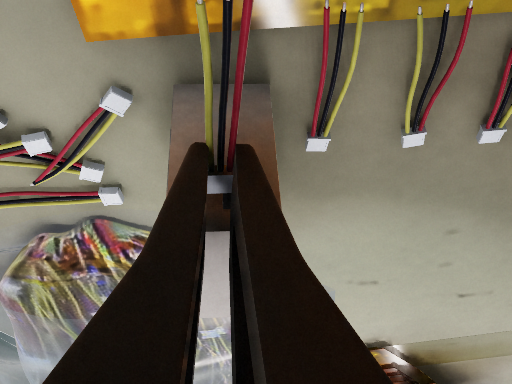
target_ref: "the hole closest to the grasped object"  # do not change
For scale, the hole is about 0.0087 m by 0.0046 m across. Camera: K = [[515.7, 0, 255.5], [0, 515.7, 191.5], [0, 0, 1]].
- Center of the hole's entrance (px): (242, 200)
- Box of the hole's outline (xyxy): [222, 191, 262, 209]
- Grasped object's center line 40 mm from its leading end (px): (231, 25)
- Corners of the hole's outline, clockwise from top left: (222, 192), (261, 191), (262, 208), (222, 209)
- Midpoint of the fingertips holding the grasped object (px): (220, 161)
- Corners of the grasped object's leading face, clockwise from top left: (203, 184), (233, 183), (234, 194), (204, 195)
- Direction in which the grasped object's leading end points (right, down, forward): [-0.10, 0.60, 0.80]
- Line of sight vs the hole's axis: 35.6°
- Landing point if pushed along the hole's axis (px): (219, 205)
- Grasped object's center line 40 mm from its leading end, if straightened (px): (213, 25)
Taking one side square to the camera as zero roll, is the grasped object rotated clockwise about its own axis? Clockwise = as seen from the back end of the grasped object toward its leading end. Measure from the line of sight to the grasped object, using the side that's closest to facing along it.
No
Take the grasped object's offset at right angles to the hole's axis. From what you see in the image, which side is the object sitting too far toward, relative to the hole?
The left
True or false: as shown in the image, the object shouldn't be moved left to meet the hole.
True
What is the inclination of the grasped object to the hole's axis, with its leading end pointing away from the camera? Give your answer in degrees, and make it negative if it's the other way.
-0.2
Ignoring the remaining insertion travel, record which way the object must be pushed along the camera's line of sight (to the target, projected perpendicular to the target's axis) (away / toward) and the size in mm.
Away, 1.4 mm
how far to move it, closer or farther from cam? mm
farther, 1.4 mm
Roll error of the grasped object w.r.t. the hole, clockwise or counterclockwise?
Counterclockwise
